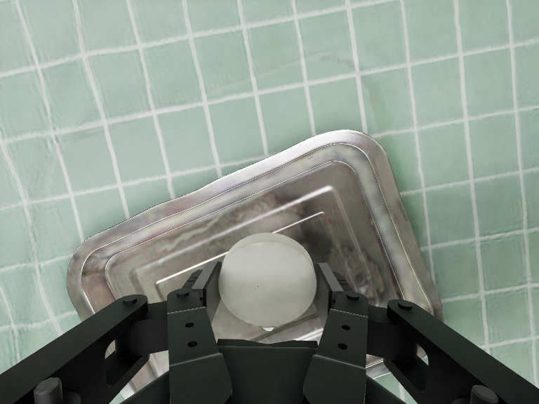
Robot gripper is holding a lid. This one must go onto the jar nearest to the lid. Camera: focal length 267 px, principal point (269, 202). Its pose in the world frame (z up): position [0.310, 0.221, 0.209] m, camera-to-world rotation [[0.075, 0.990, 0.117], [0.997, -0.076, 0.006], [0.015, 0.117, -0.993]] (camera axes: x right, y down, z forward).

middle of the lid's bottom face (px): (267, 274)
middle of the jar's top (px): (266, 294)
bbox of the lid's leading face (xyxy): [221, 232, 313, 312]
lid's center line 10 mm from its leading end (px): (267, 285)
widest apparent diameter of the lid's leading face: 92 px
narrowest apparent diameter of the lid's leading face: 80 px
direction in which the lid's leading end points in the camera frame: [0.00, -0.30, 0.95]
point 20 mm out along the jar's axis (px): (266, 310)
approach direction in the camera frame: [-0.02, -0.12, 0.99]
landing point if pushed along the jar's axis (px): (267, 266)
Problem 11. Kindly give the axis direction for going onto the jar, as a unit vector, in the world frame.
[0.00, 0.00, -1.00]
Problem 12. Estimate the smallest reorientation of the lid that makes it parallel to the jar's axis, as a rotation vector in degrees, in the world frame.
[-2, -11, 0]
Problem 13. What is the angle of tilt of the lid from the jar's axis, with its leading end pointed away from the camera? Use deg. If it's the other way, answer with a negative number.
-10.9
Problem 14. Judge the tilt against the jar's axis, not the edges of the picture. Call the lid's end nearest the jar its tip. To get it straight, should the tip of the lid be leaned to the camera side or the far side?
Lean it 10.9° to the far side.
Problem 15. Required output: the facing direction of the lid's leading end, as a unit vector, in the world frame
[-0.19, 0.03, -0.98]
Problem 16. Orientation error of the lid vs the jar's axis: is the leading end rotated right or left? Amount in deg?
right, 1.2 deg
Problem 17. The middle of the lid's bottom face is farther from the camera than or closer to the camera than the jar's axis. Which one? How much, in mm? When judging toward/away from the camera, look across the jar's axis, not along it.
closer, 18.2 mm
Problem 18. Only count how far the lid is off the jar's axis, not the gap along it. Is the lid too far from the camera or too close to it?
Too close to the camera, by 18.2 mm.
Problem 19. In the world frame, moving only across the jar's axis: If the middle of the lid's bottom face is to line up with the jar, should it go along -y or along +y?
-y
